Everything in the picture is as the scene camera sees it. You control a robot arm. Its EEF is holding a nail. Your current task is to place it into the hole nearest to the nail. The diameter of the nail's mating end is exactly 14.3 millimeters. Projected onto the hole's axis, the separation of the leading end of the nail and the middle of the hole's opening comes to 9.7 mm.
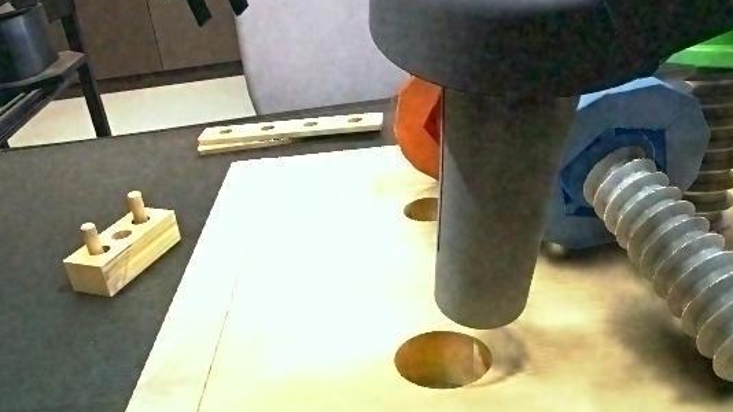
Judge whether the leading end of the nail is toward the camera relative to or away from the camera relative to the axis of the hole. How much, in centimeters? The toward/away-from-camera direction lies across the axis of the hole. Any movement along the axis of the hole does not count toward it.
Away, 0.3 cm

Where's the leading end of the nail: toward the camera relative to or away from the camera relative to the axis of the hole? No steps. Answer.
Away

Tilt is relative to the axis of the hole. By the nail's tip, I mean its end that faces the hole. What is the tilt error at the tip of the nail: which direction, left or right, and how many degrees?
Left, 5°

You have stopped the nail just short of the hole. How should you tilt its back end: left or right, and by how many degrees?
Left, 5°

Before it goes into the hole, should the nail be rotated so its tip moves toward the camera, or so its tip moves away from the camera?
It should be rotated so its tip moves toward the camera.
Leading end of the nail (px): [479, 296]
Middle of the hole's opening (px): [442, 358]
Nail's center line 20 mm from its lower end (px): [493, 196]
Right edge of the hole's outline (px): [491, 357]
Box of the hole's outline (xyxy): [395, 330, 490, 388]
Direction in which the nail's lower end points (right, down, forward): [0.09, 0.67, 0.74]
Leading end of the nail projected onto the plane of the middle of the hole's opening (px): [480, 346]
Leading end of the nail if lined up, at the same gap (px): [440, 307]
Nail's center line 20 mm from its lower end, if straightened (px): [478, 177]
